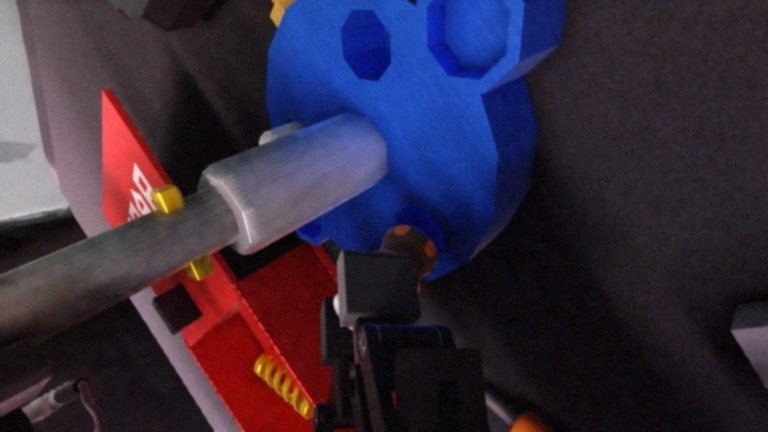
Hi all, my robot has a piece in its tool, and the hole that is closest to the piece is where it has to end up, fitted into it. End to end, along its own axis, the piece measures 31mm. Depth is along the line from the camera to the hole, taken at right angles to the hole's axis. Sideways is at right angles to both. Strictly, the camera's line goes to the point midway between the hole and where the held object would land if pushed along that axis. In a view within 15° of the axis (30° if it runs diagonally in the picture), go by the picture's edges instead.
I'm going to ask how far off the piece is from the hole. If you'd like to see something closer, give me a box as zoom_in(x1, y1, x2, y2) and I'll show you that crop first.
zoom_in(370, 170, 480, 280)
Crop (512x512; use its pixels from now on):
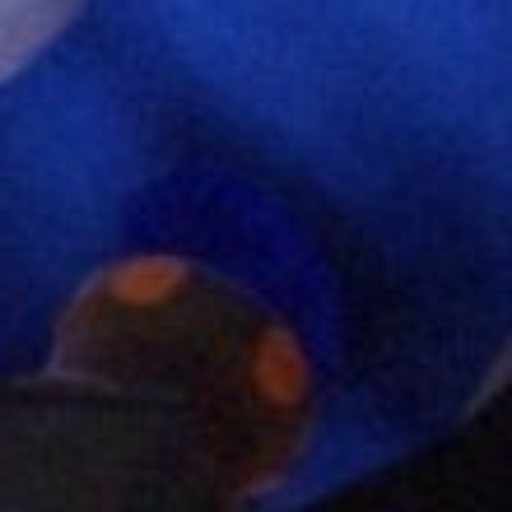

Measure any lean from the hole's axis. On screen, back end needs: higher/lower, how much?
Higher, 13°

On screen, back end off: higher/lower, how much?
Lower, 13°

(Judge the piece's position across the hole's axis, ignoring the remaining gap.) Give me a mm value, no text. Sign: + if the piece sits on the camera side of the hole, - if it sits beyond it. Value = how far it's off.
1.2

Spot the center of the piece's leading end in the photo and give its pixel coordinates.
(202, 353)

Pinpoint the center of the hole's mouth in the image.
(226, 288)

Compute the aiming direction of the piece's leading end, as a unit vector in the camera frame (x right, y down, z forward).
[0.49, -0.57, 0.65]

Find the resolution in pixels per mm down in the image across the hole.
14.4

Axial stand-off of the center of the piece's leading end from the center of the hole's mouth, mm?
6.3 mm

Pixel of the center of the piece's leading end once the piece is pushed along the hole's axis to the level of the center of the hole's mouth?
(257, 311)
